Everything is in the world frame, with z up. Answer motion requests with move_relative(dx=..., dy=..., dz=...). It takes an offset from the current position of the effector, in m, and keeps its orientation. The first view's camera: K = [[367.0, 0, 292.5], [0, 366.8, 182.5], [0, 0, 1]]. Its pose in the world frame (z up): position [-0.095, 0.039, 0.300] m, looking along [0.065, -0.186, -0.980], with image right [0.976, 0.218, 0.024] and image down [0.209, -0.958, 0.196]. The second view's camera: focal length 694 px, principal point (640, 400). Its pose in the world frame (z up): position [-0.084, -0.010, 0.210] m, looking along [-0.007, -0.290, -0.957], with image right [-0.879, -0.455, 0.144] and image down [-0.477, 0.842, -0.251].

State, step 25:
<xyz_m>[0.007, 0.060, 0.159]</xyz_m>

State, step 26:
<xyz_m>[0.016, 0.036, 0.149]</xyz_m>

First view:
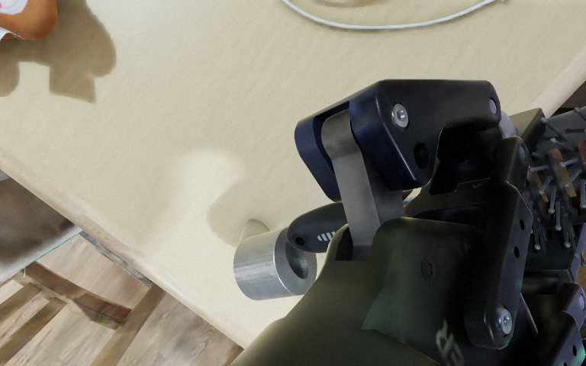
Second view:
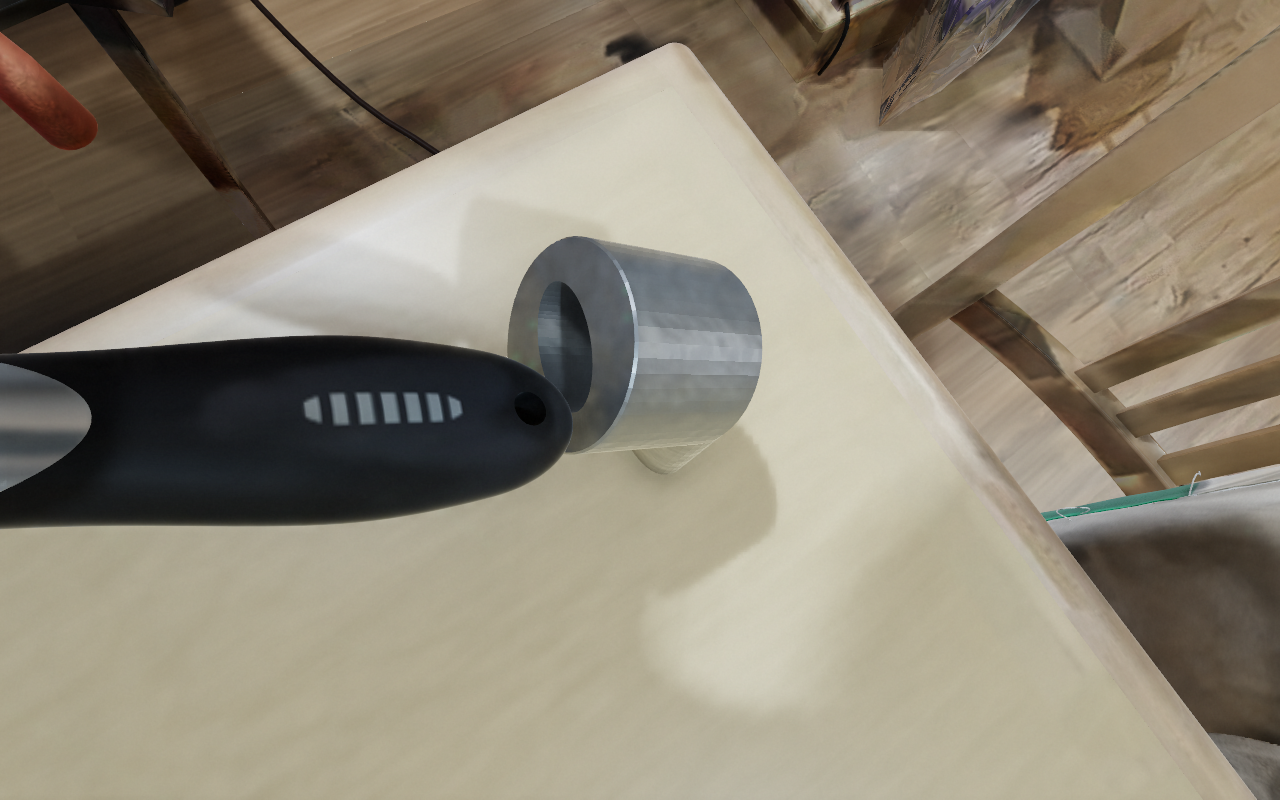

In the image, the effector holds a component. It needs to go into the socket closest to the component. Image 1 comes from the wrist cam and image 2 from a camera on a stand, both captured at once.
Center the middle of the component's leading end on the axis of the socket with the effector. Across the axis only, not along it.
move_relative(dx=0.010, dy=-0.012, dz=0.000)
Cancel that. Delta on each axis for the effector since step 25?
[0.009, -0.024, -0.010]
